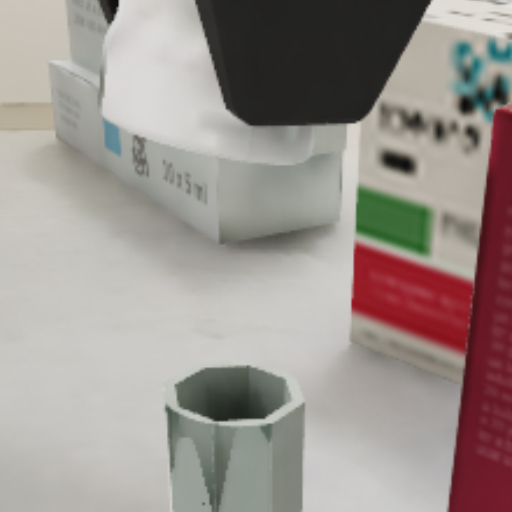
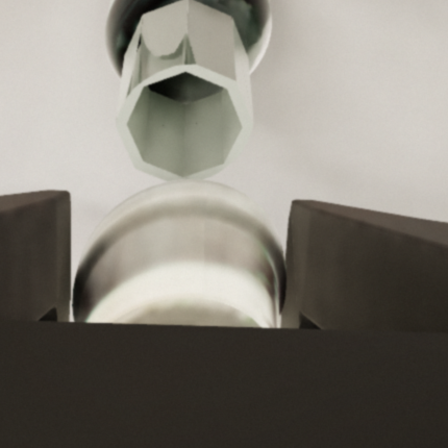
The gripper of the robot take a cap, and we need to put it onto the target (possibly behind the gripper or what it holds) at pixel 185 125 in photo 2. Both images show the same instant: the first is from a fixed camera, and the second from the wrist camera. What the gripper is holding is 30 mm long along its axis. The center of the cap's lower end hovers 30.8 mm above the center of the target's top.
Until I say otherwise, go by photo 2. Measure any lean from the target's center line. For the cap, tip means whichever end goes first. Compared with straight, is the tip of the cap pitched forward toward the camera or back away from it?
The tip is pitched back away from the camera.
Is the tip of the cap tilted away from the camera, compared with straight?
Yes
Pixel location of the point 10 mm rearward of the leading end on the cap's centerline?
(179, 306)
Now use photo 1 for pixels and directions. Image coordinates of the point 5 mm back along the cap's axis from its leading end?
(212, 85)
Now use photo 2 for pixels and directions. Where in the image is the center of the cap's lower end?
(180, 270)
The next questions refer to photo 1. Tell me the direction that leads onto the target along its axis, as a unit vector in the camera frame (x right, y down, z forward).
[-0.07, 0.82, 0.57]
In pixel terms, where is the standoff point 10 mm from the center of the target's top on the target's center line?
(232, 316)
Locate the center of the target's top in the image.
(233, 392)
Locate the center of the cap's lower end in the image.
(205, 135)
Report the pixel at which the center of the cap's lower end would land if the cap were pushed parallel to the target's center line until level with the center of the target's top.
(213, 397)
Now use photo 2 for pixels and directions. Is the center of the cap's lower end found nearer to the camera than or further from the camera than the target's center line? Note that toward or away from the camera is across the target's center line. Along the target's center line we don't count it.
Further
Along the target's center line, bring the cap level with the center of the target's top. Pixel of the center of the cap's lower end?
(183, 144)
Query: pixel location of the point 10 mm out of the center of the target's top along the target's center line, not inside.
(184, 160)
